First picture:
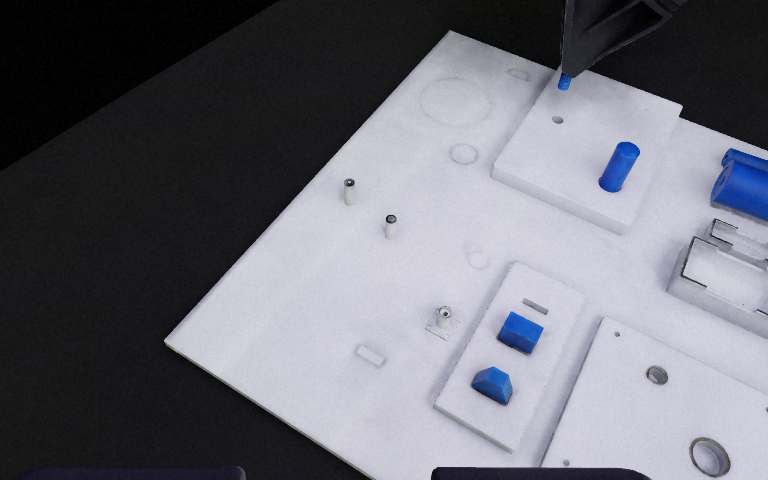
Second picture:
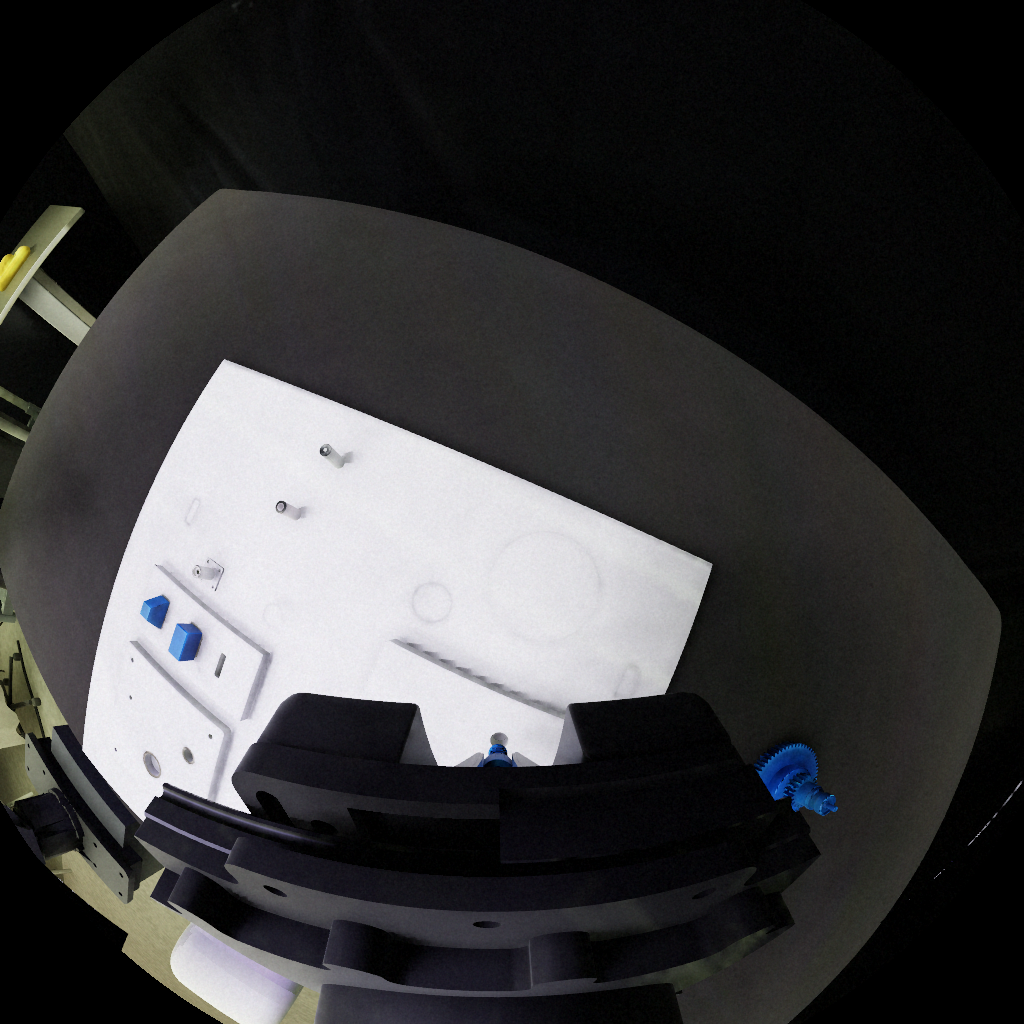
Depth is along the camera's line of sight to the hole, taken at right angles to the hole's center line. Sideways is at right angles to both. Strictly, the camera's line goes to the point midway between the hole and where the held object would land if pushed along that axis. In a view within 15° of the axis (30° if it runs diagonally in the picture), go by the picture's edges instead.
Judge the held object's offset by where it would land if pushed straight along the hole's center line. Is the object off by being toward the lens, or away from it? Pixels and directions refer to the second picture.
Toward the lens, 5 mm.
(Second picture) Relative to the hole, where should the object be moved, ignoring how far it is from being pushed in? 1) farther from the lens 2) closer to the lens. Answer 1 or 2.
1
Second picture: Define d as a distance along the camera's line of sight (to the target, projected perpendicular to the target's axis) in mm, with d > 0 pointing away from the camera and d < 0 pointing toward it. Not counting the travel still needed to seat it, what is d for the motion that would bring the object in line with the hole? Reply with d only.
5
